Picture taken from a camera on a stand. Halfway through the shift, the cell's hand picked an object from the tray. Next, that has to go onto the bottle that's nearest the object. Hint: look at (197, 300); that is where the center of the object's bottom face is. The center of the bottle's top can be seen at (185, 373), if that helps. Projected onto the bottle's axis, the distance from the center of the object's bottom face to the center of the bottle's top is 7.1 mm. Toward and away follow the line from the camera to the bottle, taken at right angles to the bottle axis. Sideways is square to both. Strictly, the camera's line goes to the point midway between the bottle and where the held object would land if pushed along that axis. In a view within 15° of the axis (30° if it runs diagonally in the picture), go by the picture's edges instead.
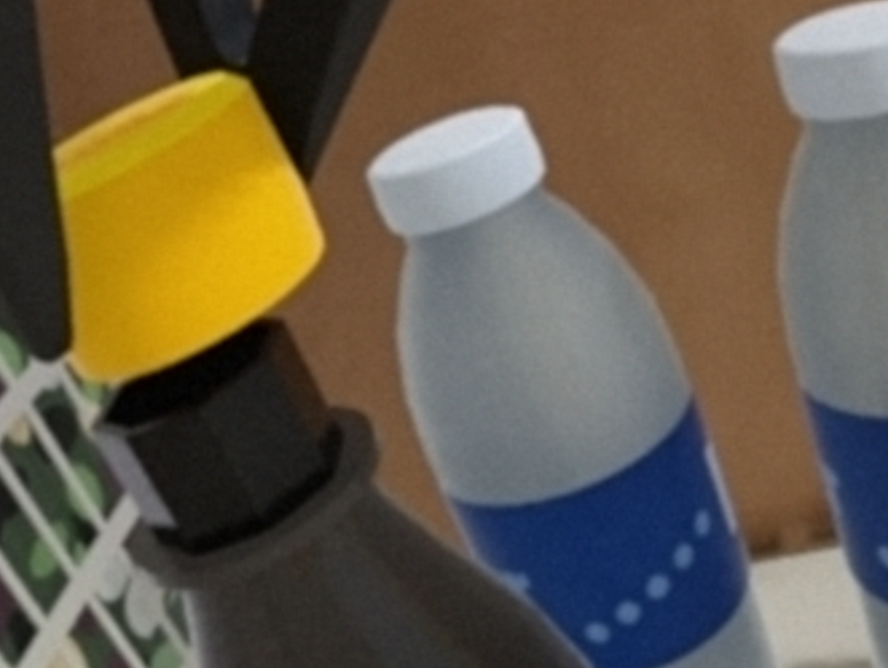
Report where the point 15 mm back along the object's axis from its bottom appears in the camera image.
(128, 171)
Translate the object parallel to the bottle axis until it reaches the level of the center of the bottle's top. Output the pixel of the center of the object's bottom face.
(229, 359)
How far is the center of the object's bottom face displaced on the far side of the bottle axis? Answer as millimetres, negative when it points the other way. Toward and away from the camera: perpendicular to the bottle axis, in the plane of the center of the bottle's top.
-3.2
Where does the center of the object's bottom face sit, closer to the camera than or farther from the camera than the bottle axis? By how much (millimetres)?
closer, 3.2 mm
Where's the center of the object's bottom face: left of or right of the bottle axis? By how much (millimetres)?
right, 4.5 mm
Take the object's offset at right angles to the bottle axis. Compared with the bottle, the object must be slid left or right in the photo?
Left
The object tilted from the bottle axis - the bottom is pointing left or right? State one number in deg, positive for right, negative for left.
0
